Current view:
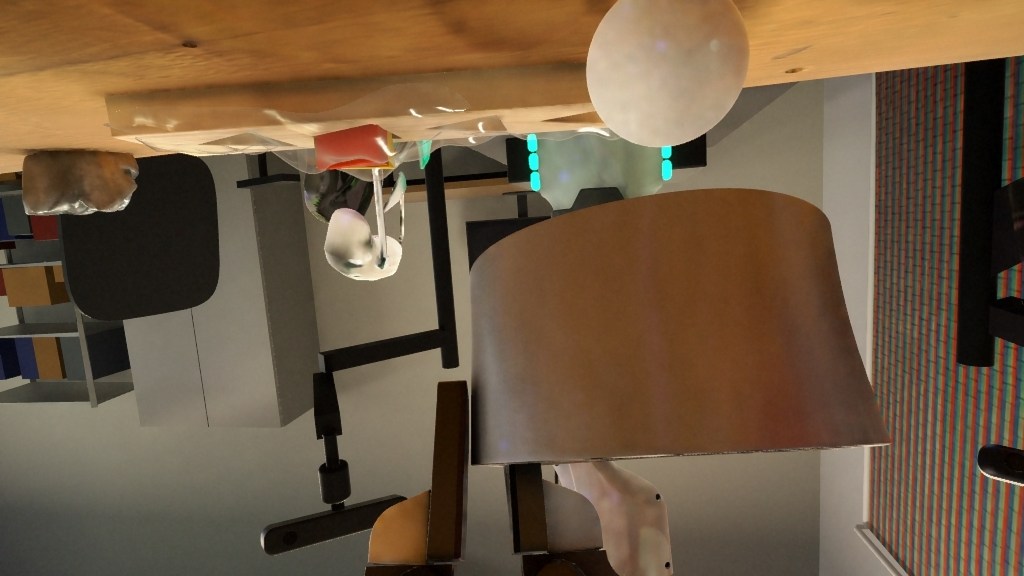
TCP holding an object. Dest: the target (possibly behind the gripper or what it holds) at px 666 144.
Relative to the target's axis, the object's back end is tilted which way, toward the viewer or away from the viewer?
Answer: Toward
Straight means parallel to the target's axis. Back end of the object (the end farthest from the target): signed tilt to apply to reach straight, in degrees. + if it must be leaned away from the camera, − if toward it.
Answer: 26°
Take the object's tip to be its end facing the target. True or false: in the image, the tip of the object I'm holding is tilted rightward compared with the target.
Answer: False
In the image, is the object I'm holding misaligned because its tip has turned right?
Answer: No
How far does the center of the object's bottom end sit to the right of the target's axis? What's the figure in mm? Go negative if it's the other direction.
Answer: -8.7
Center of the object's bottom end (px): [637, 273]
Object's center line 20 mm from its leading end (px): [647, 344]
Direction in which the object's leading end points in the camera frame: [-0.06, -0.94, 0.33]
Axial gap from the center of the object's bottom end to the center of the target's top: 33.7 mm
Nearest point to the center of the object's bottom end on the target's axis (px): [670, 271]
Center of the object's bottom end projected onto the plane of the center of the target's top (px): [632, 147]
